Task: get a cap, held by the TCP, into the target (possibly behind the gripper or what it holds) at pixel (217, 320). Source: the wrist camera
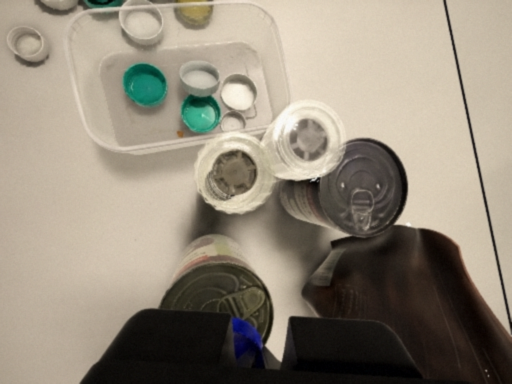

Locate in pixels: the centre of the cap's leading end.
(229, 344)

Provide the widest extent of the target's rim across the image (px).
122 px

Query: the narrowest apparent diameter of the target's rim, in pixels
108 px

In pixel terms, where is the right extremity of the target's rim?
(272, 308)

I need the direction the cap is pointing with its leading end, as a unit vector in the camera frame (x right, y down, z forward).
[0.03, -0.19, 0.98]

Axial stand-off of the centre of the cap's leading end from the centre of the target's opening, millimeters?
9.9 mm

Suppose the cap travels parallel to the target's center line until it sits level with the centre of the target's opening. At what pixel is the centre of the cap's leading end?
(228, 334)

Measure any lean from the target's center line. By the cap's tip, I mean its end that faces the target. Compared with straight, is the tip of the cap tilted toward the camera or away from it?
The tip is tilted 10.0° toward the camera.

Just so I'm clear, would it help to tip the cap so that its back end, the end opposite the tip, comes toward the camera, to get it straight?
Yes

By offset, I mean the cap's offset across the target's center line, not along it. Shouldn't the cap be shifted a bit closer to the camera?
Yes

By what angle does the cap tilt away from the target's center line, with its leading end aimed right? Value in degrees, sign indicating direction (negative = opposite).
+14.4

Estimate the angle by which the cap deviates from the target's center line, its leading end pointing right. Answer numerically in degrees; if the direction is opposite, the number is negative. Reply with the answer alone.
+14.4

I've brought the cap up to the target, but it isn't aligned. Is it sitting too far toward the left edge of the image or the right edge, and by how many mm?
The right edge, 5.8 mm

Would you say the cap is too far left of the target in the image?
No

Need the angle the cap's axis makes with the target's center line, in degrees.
17.5°
